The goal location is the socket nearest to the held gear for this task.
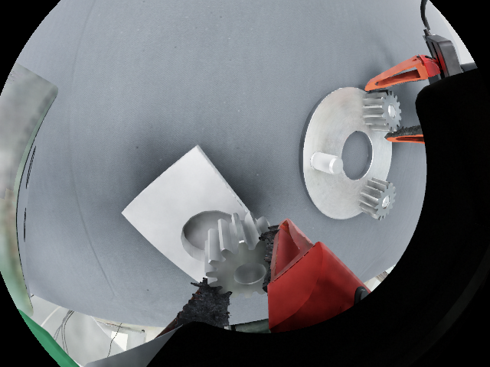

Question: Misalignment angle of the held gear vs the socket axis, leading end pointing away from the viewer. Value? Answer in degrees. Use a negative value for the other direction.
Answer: -2.9
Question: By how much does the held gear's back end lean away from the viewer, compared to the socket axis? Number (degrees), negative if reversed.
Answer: 2.9
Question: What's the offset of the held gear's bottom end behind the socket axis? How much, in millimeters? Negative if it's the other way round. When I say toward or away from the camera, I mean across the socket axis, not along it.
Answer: -5
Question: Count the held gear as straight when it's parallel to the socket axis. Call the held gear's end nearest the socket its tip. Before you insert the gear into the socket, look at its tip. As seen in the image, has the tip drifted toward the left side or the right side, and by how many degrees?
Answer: The right side, 3.8 degrees
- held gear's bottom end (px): (241, 242)
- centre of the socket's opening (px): (212, 239)
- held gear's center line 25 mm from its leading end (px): (249, 274)
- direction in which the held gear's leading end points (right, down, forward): [-0.17, -0.33, 0.93]
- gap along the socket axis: 19 mm
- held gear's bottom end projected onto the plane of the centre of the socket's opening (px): (235, 227)
